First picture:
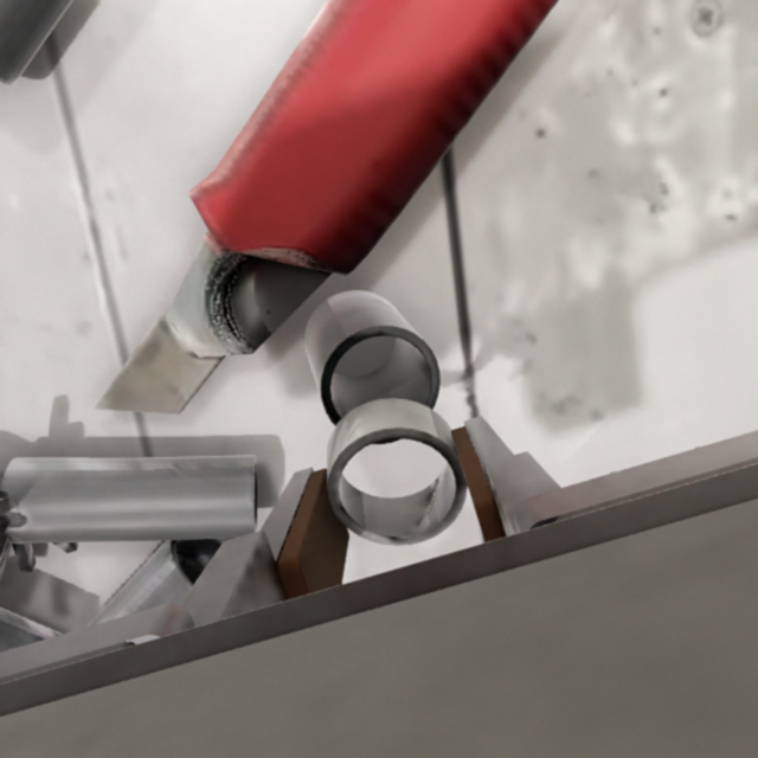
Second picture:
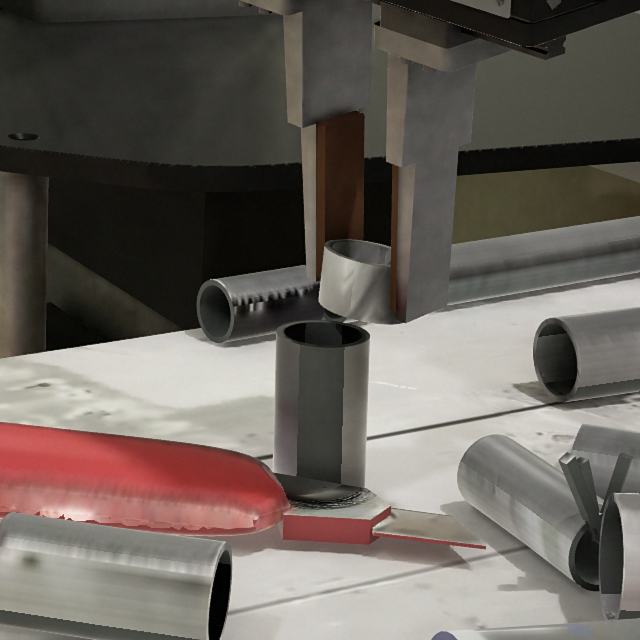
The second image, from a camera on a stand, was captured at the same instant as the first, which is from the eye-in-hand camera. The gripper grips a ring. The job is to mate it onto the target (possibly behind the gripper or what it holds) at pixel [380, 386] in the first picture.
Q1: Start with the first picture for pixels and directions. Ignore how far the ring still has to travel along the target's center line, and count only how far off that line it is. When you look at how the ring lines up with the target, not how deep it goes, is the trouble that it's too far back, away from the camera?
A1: Yes
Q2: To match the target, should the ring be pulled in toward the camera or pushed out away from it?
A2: Pulled in
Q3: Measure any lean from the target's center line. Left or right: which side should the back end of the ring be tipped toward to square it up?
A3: Right
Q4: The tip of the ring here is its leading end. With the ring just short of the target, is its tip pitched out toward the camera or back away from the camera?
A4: Out toward the camera
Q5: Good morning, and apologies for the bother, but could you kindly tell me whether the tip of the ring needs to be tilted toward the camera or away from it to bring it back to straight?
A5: Away
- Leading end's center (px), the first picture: (392, 453)
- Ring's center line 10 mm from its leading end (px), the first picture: (395, 475)
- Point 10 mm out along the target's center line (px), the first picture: (386, 401)
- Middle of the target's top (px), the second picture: (323, 333)
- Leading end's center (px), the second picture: (363, 310)
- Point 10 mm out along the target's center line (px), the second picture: (325, 297)
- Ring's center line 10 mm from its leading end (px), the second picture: (368, 276)
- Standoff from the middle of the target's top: 5 mm
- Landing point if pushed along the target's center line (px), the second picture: (362, 327)
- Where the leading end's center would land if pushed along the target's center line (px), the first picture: (389, 444)
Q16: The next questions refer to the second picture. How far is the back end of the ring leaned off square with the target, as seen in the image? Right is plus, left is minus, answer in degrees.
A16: 5°
